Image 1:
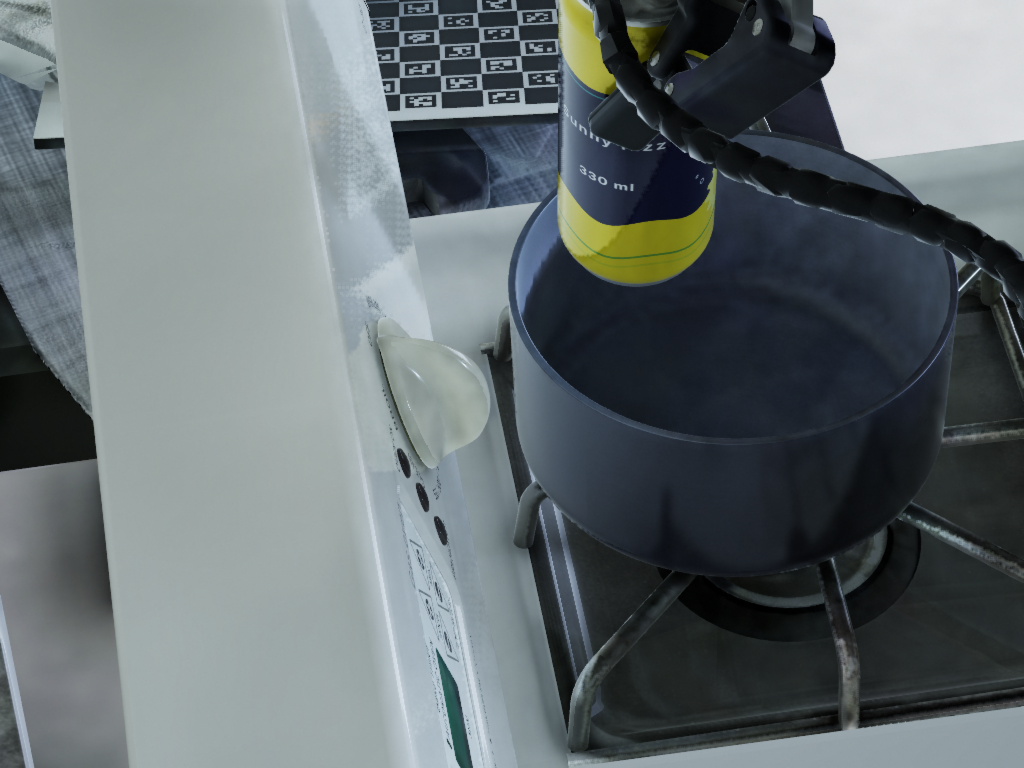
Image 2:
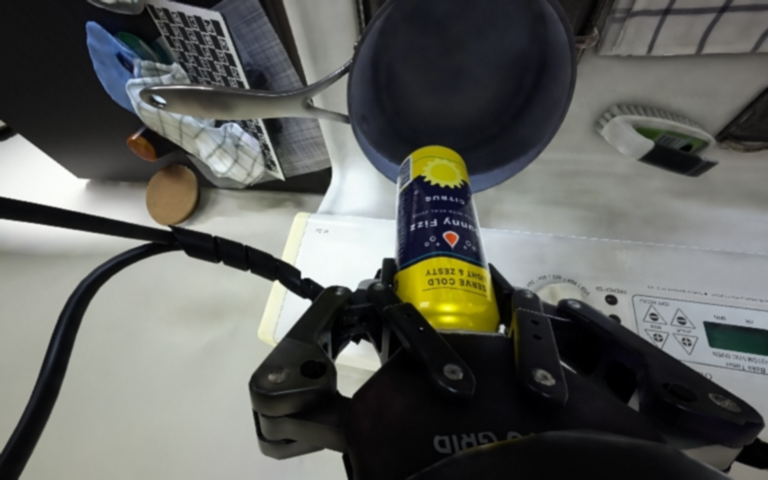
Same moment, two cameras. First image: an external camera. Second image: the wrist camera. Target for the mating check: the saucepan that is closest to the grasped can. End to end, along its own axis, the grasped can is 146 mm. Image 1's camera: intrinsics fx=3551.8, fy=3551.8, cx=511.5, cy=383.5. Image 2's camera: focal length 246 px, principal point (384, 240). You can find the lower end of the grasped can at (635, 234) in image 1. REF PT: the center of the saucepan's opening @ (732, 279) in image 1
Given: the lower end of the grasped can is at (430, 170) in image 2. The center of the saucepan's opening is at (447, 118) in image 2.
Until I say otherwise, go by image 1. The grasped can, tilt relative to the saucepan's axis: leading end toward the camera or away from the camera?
Away
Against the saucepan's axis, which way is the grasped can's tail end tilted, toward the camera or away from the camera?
Toward
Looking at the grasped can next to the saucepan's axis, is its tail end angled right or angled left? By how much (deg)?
1.3° right
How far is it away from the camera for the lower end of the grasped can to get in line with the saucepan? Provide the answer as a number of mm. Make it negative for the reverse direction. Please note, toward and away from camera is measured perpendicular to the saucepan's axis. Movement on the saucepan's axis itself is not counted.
-2.3
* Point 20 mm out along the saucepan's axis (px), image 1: (733, 240)
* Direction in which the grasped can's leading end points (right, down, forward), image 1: [0.01, 0.58, 0.81]
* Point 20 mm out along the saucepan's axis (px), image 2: (446, 132)
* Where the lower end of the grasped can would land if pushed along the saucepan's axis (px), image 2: (432, 156)
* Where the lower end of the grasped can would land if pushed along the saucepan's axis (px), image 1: (635, 274)
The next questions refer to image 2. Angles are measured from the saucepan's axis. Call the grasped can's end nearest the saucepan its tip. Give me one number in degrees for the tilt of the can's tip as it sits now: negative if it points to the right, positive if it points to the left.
+7.7°
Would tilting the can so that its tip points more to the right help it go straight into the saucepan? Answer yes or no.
yes
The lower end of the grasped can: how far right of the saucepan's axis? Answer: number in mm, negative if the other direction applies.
-8.5
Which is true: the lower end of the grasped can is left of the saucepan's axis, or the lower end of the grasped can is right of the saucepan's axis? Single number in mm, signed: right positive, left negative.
-8.5
